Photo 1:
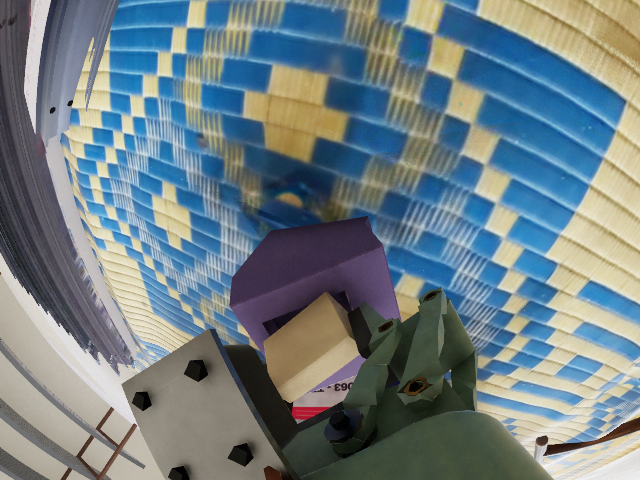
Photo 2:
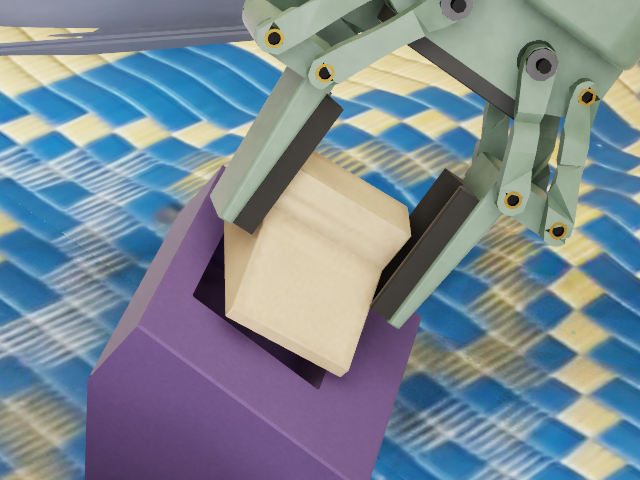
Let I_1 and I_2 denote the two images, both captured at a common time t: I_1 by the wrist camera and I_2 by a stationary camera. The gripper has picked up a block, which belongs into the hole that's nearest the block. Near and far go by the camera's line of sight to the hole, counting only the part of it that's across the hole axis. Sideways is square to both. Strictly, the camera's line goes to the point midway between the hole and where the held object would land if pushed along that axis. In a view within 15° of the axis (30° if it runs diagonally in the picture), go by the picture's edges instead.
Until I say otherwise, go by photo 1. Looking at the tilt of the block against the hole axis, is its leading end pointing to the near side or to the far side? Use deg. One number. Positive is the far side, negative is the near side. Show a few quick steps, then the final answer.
Leading end at (319, 339)
30 mm back along its center line: (333, 374)
If it were straight, that would be at (330, 377)
The difference has a component of 1.9 px to the near side
At about 1.12 px/mm, that's 1.9 / 1.12 = 1.7 mm
Its tail end leans asin(1.7 / 30) = 3° that way, so its leading end points to the far side
So: 3

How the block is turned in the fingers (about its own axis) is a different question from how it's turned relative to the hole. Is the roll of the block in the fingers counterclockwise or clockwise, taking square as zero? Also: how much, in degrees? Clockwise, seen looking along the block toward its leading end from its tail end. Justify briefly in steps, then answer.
Across its leading end, its midline runs from (290, 361) to (350, 314)
Square in the fingers, that would run from (287, 359) to (353, 317)
So it's rolled about 7° counterclockwise
So: Counterclockwise, 7°

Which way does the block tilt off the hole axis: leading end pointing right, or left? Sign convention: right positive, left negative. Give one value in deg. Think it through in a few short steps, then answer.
Leading end at (319, 339)
30 mm back along its center line: (333, 374)
If it were straight, that would be at (330, 377)
The difference has a component of 3.3 px right
At about 1.91 px/mm, that's 3.3 / 1.91 = 1.7 mm
Its tail end leans asin(1.7 / 30) = 3° that way, so its leading end points left
So: -3

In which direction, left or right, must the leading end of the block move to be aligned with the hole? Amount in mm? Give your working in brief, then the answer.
Leading end at (319, 339), hole at (318, 336)
Gap along the axis ≈ 2.8 mm
Pushed straight in, it lands at (318, 336)
Its miss has a component of 0.6 px right
Scale that way ≈ 1.65 px/mm
Offset = 0.6 / 1.65 = 0.4 mm
So: Left, 0.4 mm

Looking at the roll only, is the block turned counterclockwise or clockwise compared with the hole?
Counterclockwise

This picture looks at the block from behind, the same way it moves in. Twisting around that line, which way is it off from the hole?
Counterclockwise.
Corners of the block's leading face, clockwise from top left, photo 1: (262, 342), (326, 290), (371, 334), (314, 377)
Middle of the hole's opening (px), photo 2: (275, 298)
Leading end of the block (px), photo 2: (281, 294)
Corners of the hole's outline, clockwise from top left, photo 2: (235, 210), (352, 300), (318, 390), (192, 295)
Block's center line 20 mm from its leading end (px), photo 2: (320, 259)
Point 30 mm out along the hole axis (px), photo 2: (329, 244)
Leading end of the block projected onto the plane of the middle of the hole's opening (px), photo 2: (276, 298)
